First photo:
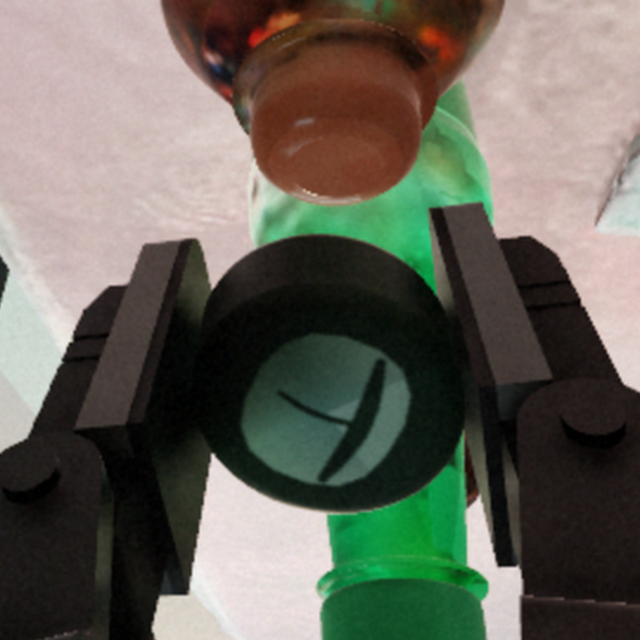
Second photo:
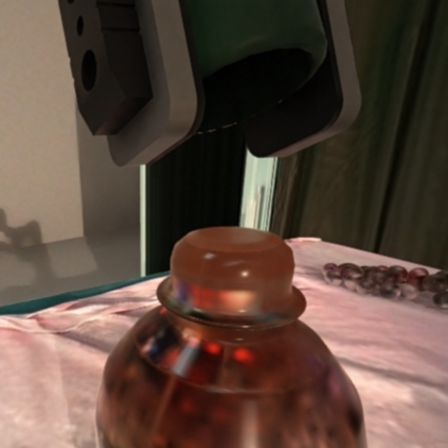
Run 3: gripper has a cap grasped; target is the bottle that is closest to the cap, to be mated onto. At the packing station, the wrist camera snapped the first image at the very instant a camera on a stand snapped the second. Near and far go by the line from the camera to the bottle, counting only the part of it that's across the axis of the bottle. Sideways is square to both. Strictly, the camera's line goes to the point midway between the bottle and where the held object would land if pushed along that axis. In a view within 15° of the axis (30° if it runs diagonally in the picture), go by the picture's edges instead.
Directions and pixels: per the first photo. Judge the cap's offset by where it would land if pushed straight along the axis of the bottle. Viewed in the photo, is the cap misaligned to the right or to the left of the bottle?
Left
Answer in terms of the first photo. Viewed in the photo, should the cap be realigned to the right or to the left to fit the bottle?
Right
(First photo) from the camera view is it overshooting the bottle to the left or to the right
to the left
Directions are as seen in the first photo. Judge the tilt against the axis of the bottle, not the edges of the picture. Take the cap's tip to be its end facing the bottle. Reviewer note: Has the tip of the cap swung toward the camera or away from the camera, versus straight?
The tip has swung 27.7° away from the camera.
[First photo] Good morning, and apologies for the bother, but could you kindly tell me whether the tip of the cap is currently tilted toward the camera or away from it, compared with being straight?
Away
